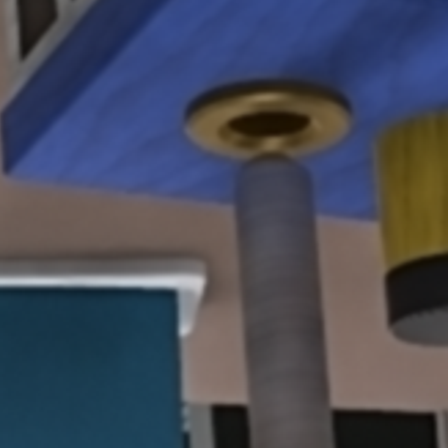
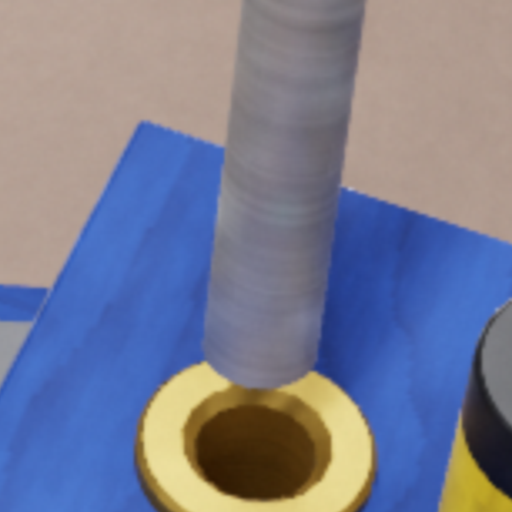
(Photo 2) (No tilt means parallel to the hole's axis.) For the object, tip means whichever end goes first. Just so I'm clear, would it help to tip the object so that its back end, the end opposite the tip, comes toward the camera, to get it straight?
Yes
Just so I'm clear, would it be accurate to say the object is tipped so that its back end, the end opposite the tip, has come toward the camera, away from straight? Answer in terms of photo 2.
No
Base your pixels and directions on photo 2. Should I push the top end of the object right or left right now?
Right
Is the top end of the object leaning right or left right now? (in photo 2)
Left
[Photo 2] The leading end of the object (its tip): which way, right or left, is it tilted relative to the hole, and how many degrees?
Right, 2°
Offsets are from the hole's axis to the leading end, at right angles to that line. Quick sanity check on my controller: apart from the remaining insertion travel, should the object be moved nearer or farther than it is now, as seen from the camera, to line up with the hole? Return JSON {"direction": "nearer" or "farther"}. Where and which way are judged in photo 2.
{"direction": "nearer"}
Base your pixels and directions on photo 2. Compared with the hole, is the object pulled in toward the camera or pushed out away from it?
Pushed out
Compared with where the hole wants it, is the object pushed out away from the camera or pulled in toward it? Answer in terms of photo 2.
Pushed out
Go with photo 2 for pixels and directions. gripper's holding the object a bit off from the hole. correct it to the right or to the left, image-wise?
to the right
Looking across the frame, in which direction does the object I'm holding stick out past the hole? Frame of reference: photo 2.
To the left.
